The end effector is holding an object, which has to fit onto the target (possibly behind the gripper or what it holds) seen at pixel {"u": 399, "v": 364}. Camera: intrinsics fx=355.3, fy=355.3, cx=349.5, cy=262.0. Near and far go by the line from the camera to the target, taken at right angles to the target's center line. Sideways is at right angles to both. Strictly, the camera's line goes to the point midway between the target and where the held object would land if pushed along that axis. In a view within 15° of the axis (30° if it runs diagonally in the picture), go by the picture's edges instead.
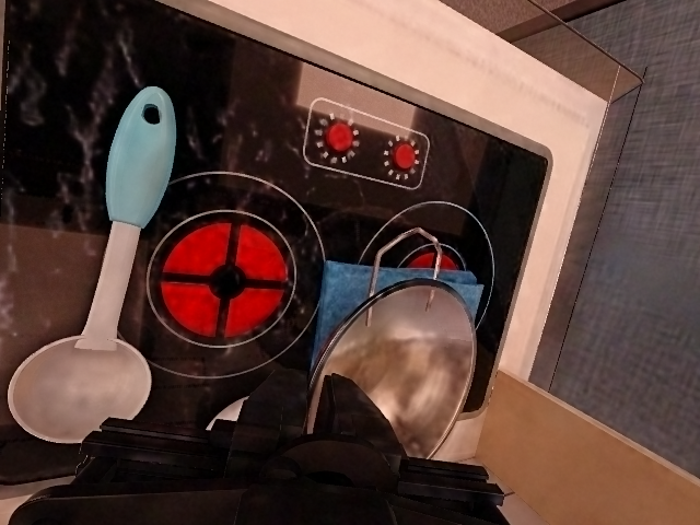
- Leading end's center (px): [363, 363]
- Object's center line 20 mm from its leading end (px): [391, 382]
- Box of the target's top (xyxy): [294, 262, 487, 470]
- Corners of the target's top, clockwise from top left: [328, 262], [487, 276], [449, 436], [294, 470]
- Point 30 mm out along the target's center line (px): [434, 392]
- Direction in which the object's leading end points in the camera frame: [-0.58, -0.20, 0.79]
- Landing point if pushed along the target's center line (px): [352, 352]

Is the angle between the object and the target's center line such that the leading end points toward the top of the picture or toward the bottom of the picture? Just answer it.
Down

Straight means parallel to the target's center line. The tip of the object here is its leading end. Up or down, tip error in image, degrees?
Down 5.8°

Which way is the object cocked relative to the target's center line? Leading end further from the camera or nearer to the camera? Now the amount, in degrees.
5.4 degrees nearer

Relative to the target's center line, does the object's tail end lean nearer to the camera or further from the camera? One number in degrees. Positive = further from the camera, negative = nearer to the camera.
5.4

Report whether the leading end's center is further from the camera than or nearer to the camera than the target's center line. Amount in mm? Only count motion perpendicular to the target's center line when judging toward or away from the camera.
32 mm nearer
